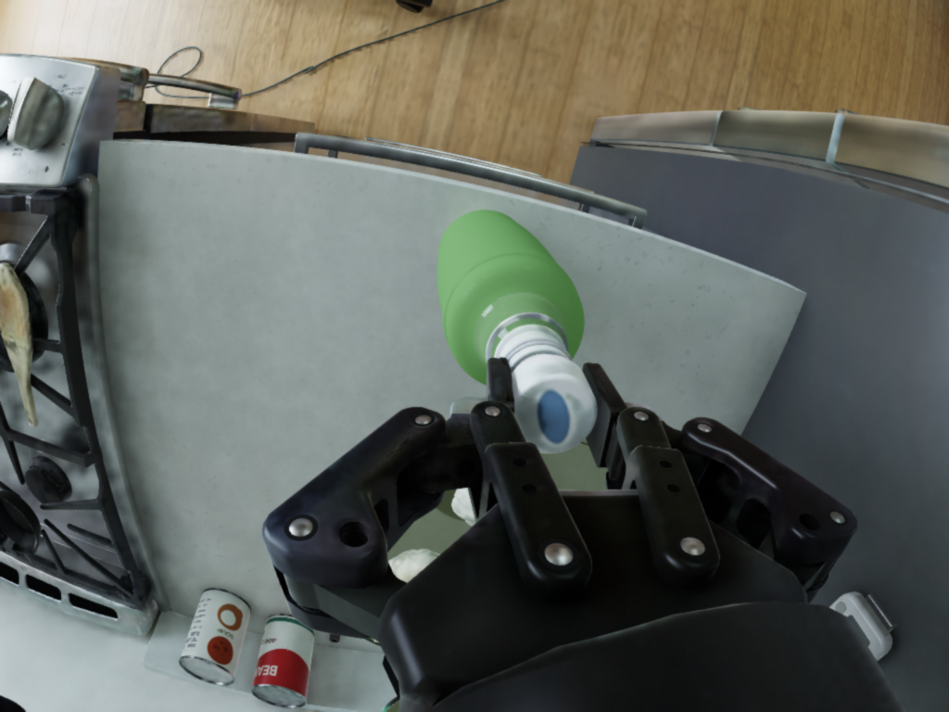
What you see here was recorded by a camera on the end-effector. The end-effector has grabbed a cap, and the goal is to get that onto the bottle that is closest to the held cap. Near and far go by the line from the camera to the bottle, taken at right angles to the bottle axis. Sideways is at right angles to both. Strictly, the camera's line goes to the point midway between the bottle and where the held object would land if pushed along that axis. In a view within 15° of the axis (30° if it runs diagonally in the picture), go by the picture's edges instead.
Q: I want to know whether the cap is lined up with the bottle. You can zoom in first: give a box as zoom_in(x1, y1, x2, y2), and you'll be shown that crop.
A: zoom_in(440, 310, 600, 470)
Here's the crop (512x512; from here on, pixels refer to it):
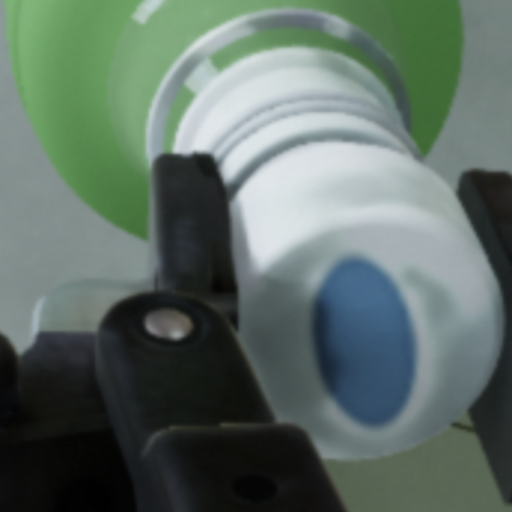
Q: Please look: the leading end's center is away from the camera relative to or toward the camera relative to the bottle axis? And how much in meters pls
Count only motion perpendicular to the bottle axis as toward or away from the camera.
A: 0.0031 m away
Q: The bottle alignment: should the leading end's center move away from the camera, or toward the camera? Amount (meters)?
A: 0.0031 m toward
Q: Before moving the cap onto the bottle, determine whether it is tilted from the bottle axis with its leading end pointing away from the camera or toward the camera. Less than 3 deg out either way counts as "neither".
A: Away
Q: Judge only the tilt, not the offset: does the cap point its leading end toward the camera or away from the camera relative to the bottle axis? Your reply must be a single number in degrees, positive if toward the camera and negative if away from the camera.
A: -4.9
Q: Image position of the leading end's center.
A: (340, 267)
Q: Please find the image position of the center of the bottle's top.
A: (322, 231)
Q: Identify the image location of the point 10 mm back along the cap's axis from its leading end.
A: (354, 311)
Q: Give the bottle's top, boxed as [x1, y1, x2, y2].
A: [207, 127, 433, 328]
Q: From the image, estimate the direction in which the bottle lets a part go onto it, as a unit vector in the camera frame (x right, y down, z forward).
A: [-0.09, -0.43, 0.90]
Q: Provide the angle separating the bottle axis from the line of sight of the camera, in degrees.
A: 32.0
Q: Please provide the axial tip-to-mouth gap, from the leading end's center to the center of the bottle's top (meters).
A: 0.0036
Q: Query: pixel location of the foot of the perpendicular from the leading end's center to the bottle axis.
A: (329, 247)
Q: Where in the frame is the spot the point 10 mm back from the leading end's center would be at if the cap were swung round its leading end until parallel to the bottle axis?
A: (362, 315)
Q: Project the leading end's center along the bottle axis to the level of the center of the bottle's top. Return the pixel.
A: (333, 251)
